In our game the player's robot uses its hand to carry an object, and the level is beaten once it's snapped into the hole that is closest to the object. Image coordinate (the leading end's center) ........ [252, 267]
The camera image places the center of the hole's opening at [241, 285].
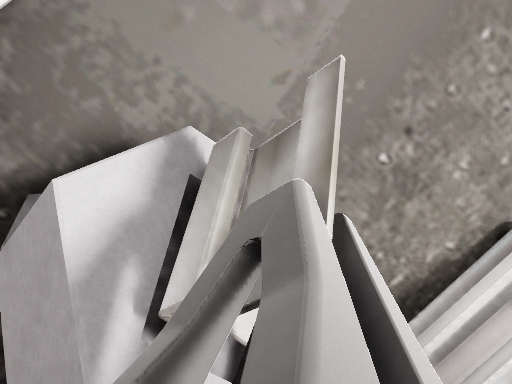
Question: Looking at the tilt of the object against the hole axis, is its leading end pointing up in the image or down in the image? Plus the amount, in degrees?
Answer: 9° up
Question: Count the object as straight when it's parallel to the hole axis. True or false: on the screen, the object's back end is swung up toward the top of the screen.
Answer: False
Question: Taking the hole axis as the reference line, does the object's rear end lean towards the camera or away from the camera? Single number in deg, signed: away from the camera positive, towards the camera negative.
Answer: 1
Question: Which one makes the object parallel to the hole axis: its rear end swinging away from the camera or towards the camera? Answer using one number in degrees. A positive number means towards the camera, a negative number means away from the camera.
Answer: 1
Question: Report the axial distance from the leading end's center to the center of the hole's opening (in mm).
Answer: 6.4
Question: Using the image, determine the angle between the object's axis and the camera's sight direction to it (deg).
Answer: 51
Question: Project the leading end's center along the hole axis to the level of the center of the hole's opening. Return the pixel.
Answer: [238, 277]
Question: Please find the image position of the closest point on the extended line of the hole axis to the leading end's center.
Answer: [255, 275]
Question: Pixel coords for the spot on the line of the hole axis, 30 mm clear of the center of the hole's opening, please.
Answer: [314, 232]
